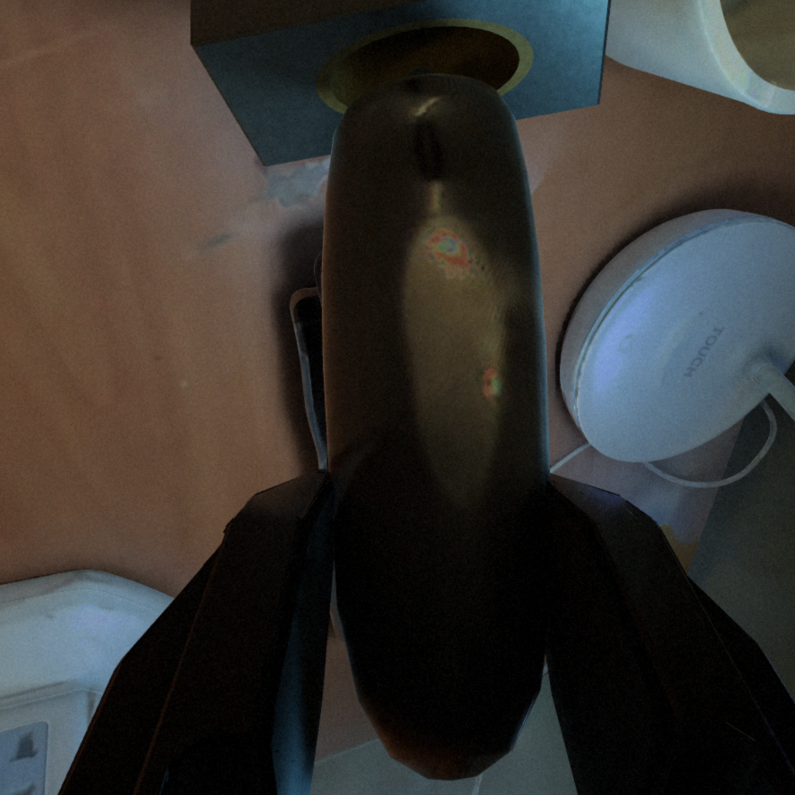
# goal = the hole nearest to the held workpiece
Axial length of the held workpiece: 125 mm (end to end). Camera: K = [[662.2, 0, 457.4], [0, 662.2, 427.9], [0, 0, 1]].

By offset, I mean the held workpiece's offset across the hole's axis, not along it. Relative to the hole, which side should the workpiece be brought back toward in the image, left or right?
Right
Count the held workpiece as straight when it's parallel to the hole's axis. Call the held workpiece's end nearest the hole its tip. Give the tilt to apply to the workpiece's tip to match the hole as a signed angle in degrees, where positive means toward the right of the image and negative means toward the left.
-3.1°
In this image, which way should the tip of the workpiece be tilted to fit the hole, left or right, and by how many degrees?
Left, 3.1 degrees
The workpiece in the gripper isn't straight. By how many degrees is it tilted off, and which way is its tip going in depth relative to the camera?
8.5°, tip away from the camera
